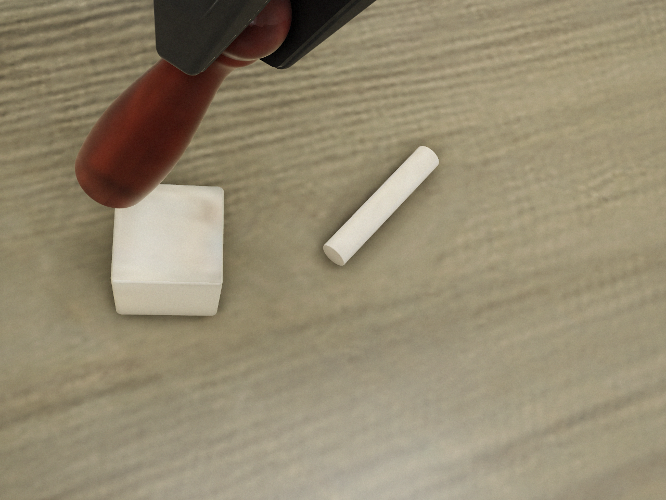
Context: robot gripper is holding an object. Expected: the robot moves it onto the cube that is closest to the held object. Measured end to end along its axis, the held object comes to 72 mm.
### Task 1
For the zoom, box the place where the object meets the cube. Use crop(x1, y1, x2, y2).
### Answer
crop(0, 0, 410, 410)
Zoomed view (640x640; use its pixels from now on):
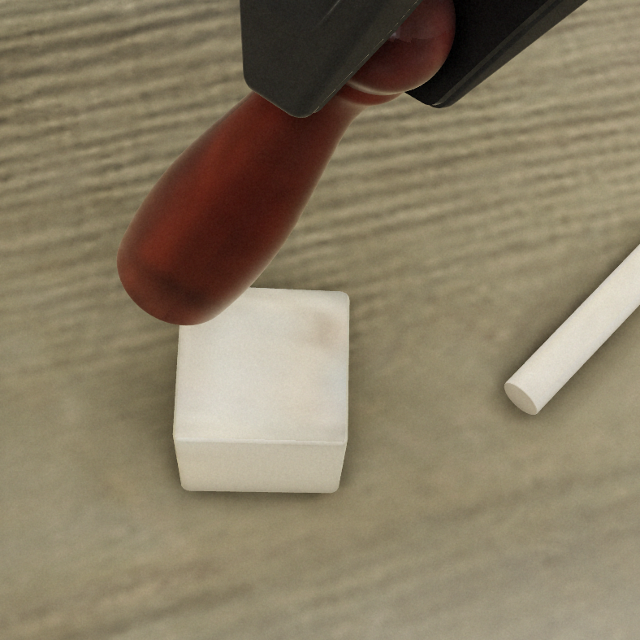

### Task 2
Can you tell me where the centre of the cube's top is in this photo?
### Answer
(263, 361)

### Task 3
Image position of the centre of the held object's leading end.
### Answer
(173, 274)

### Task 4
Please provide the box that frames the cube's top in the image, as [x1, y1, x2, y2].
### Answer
[172, 281, 348, 442]

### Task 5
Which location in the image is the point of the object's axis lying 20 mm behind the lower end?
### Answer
(226, 204)

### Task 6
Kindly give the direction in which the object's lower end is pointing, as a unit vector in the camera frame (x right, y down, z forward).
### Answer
[-0.54, 0.42, 0.73]

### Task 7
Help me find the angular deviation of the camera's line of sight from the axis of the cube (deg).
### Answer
23

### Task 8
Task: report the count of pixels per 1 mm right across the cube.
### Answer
5.8

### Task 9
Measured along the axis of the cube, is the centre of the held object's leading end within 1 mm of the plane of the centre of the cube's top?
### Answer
no

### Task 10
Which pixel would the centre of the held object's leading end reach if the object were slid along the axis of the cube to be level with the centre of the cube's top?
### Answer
(188, 372)

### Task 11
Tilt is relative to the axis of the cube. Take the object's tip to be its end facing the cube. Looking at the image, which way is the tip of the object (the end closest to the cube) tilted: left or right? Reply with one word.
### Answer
left

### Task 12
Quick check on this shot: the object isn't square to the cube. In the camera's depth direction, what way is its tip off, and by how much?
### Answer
Toward the camera, 3°

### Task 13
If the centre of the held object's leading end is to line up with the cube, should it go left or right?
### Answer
right

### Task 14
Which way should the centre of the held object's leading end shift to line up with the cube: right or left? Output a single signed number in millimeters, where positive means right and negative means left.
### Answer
13

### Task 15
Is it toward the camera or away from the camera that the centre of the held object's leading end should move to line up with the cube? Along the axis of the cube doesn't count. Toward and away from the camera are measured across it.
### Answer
away

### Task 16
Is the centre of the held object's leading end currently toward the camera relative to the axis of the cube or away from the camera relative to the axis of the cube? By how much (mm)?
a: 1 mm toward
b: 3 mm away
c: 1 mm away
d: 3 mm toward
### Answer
a
